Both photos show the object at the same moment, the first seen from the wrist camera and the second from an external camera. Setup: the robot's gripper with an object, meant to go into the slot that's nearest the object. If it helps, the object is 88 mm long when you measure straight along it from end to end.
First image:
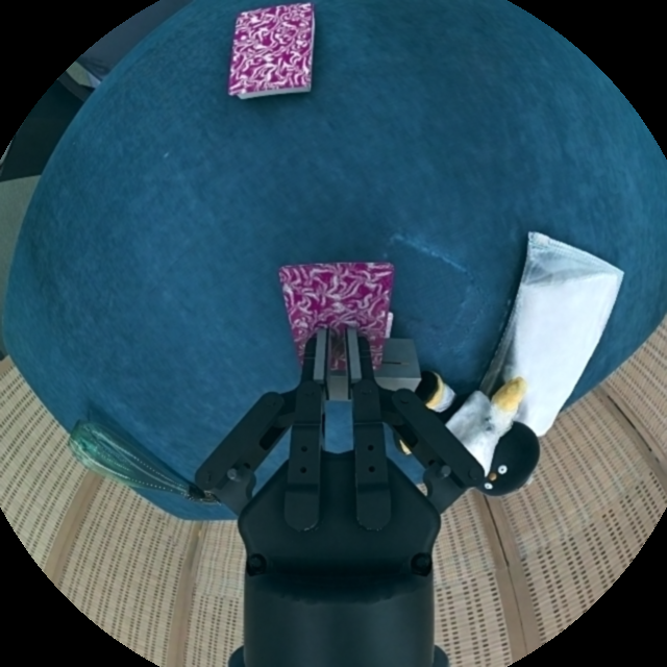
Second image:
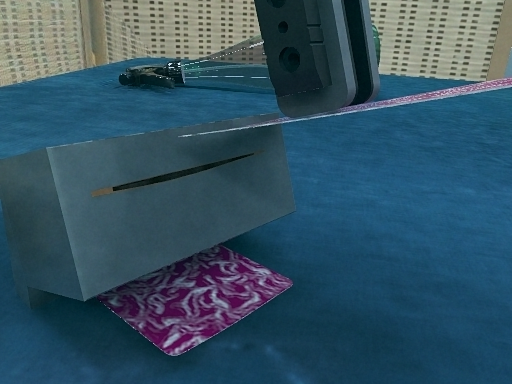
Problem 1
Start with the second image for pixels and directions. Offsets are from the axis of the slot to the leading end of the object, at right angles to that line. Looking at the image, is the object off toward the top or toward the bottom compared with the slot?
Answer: It's off toward the top of the image.

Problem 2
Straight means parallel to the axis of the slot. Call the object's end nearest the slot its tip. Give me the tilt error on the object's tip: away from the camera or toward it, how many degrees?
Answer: Toward the camera, 5°

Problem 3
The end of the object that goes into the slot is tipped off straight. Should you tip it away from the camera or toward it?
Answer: away

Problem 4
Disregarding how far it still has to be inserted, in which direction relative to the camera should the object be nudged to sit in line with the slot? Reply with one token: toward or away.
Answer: toward

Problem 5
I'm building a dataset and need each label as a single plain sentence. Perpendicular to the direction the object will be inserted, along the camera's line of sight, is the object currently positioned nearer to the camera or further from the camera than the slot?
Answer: It is positioned further from the camera.

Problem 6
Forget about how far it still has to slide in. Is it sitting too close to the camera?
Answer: No
